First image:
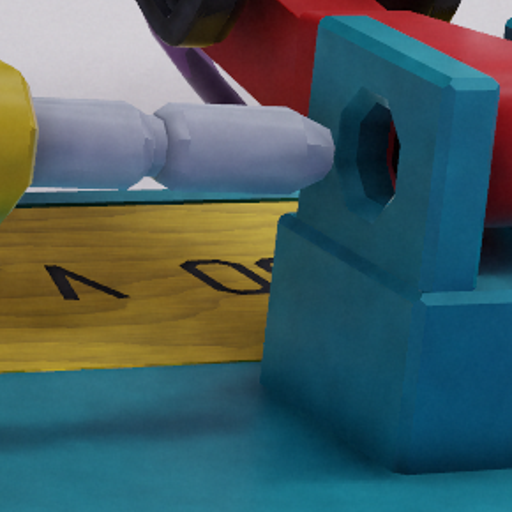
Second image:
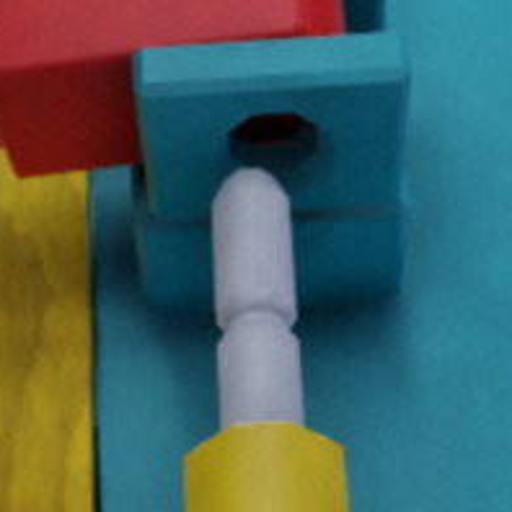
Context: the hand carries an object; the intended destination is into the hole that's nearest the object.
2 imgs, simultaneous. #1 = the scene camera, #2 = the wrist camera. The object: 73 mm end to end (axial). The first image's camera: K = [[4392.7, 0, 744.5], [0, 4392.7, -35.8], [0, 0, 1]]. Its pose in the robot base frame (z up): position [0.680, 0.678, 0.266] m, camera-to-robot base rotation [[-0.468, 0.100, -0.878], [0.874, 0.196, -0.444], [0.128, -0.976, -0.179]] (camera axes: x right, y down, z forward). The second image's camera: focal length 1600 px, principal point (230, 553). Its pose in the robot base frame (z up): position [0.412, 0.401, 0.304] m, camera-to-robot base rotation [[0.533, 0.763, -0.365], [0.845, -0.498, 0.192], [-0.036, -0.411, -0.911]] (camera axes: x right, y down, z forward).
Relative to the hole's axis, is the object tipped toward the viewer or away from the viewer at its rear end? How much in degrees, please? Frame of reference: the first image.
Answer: 1° toward
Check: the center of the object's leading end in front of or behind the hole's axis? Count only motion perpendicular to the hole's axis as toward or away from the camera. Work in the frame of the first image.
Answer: behind
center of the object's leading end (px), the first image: (324, 151)
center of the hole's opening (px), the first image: (368, 154)
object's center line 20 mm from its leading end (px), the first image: (138, 145)
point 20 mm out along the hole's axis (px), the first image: (182, 158)
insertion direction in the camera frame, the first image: [0.84, 0.01, 0.54]
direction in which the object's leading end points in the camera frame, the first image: [0.84, 0.05, 0.55]
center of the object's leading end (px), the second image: (249, 182)
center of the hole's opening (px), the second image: (274, 151)
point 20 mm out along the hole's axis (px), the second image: (284, 312)
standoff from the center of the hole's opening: 3.5 mm
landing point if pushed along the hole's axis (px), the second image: (247, 155)
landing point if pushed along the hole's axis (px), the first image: (355, 151)
